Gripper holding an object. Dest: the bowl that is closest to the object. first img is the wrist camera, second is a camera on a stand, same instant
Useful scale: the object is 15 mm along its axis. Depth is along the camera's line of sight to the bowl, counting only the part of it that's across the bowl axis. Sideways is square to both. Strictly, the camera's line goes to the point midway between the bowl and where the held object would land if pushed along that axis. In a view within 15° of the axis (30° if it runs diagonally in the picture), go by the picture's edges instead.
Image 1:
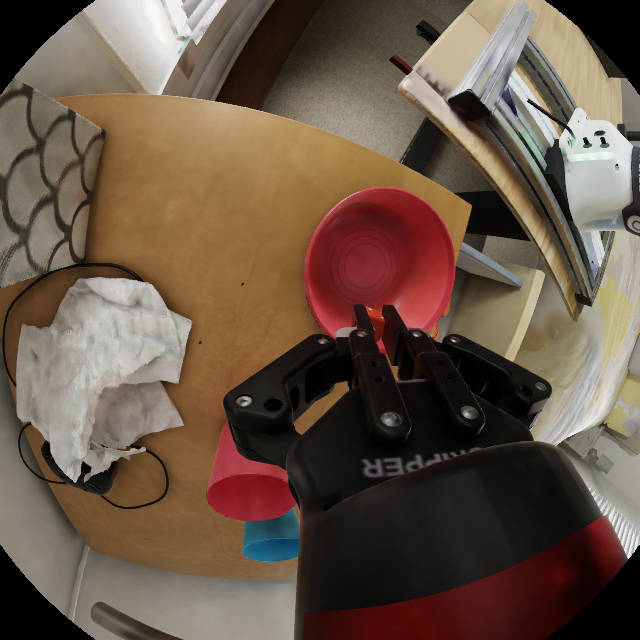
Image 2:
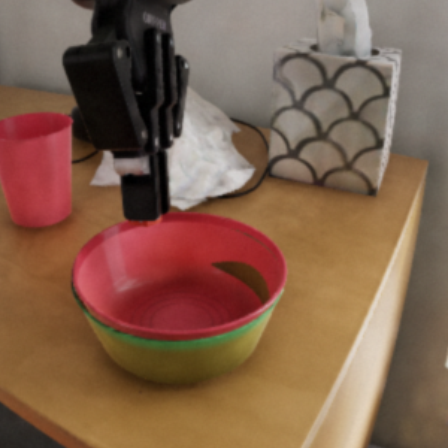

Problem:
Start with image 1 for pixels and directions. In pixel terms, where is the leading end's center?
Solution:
[369, 318]

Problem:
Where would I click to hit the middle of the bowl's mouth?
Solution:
[390, 275]

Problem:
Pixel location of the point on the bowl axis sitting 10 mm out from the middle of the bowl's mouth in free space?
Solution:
[397, 277]

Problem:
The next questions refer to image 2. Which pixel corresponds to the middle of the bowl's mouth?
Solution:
[179, 262]

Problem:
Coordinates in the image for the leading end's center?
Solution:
[145, 223]

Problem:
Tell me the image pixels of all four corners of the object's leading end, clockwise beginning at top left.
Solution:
[127, 225], [144, 219], [163, 222], [146, 227]

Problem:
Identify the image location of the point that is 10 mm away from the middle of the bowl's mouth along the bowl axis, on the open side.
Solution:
[178, 247]

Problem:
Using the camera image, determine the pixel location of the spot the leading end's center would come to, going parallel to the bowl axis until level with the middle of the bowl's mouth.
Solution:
[146, 239]

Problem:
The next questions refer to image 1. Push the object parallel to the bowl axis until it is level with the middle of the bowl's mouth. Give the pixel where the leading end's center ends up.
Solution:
[363, 313]

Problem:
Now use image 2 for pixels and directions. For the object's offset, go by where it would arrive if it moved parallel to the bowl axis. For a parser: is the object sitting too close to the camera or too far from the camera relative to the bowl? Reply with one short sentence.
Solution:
It is too far from the camera.

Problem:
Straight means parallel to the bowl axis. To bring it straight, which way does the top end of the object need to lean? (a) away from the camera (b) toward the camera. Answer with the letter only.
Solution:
b

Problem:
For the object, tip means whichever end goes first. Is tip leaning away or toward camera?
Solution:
toward

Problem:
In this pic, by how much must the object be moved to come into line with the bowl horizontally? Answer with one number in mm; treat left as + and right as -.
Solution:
-18.4 mm

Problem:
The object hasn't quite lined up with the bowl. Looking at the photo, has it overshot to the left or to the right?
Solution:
It has overshot to the left.
